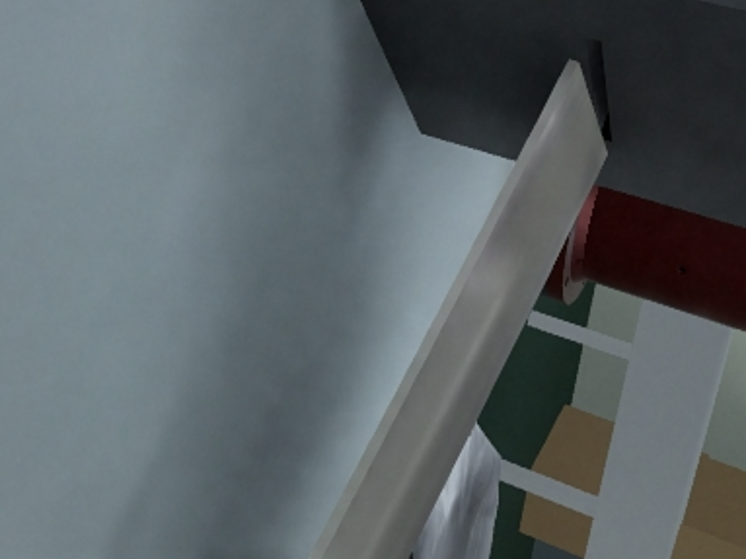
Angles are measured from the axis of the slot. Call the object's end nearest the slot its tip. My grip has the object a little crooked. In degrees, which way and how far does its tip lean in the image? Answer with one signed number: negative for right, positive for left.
-6°
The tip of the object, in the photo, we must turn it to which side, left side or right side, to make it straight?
left
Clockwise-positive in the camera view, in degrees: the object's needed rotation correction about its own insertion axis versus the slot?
4°
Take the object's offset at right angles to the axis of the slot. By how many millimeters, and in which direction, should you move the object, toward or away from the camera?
2 mm toward the camera
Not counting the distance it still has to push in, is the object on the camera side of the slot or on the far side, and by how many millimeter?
On the far side, 2 mm.
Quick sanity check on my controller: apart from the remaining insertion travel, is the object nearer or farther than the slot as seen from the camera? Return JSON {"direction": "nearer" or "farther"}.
{"direction": "farther"}
